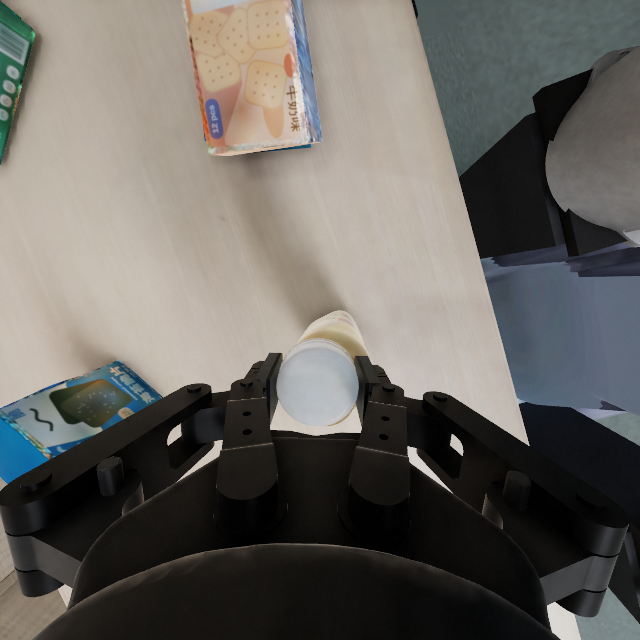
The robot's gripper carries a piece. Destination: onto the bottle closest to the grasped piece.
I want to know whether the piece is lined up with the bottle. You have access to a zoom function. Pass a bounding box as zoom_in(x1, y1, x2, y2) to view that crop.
zoom_in(230, 260, 400, 430)
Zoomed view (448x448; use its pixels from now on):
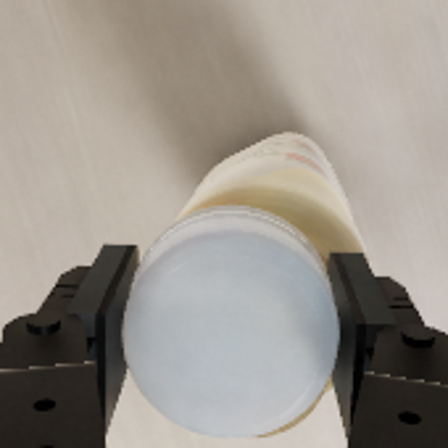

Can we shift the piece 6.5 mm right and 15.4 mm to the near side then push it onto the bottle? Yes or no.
No. That move goes the wrong way. Tilt the piece's back end 5° left, pivoting on its leading end. Move the piece 6.5 mm right and 15.4 mm to the far side. Then slide it straight on.

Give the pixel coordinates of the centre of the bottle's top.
(248, 362)

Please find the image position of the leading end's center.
(231, 302)

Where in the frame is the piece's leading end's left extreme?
(133, 281)

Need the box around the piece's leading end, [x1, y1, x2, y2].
[131, 204, 331, 395]

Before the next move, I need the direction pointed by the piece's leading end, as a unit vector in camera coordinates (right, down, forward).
[0.00, -0.15, 0.99]

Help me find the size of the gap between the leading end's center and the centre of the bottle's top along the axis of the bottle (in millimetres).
8.1 mm

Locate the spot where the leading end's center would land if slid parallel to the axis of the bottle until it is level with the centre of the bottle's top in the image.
(235, 290)
